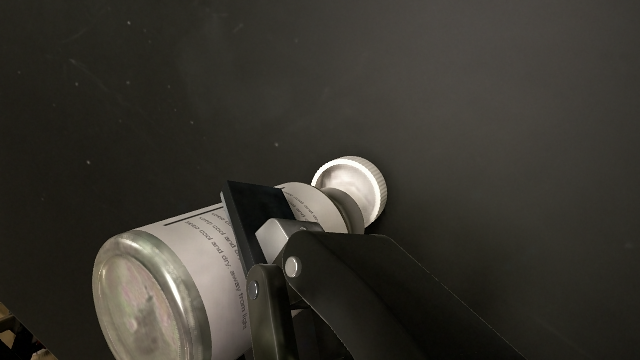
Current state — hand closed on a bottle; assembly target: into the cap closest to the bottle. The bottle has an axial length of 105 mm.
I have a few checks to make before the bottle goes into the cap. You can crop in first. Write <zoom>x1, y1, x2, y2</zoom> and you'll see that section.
<zoom>90, 0, 450, 360</zoom>
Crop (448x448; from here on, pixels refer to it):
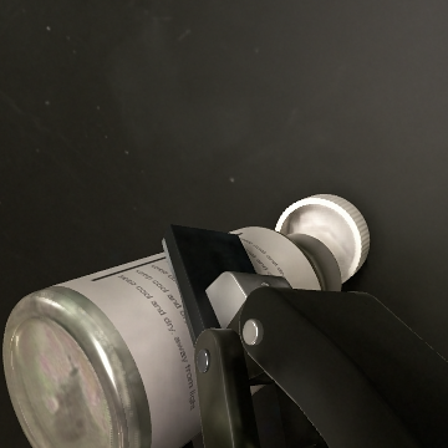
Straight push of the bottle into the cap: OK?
No. Swing the bottle's rear end 10° to the right, pivoting on its leading end. Shift the bottle 0.1 cm to the left and 0.9 cm toward the top of the picture. Then slide it straight in.
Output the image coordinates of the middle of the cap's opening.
(315, 244)
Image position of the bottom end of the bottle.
(302, 275)
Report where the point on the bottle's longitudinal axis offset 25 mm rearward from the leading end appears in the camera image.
(265, 294)
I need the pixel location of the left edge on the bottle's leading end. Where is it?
(267, 268)
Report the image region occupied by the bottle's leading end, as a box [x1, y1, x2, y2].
[267, 233, 341, 317]
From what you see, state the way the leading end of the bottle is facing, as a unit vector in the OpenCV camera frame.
[0.56, -0.18, 0.81]
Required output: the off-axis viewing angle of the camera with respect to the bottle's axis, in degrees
37
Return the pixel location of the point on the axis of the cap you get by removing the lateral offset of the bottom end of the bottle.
(300, 253)
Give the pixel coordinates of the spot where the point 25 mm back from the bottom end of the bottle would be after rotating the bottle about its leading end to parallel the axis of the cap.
(275, 295)
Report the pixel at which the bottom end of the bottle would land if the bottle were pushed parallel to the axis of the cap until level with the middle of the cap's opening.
(317, 265)
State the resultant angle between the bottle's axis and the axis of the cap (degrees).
10
